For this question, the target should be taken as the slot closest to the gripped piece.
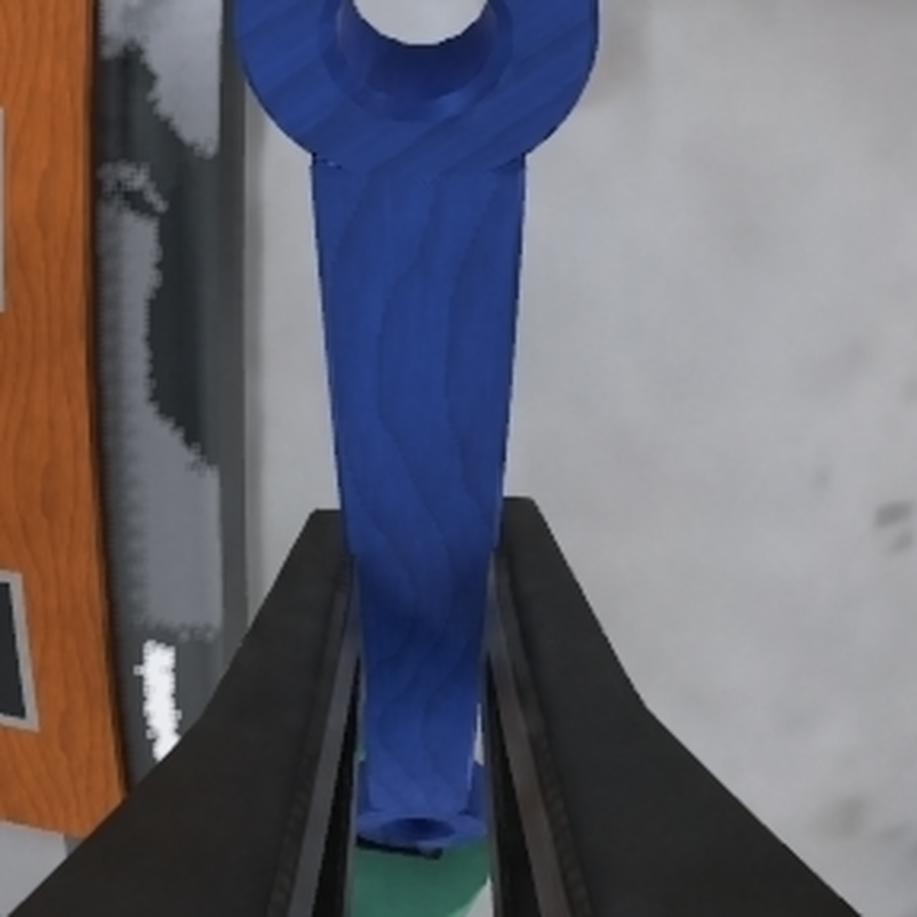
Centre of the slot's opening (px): (369, 818)
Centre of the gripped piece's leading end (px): (419, 822)
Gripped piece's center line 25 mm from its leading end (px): (420, 770)
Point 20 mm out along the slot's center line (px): (381, 771)
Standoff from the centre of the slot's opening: 3 mm
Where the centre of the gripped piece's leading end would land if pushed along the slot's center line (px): (417, 829)
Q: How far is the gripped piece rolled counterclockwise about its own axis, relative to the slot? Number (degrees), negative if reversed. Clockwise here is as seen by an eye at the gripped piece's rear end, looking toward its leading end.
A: 4
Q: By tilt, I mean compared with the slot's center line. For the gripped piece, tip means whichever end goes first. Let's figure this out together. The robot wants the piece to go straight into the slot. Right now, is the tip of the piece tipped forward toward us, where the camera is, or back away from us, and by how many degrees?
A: Back away from us, 5 degrees.
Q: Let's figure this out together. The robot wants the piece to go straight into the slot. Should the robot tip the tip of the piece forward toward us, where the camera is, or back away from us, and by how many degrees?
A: Forward toward us, 5 degrees.
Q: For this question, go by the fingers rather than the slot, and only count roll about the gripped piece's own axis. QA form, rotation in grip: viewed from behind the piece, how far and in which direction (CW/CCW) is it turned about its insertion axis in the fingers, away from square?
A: 3° CW
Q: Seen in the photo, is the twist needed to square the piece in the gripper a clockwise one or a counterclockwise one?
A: It's a counterclockwise twist.
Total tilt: 8 deg
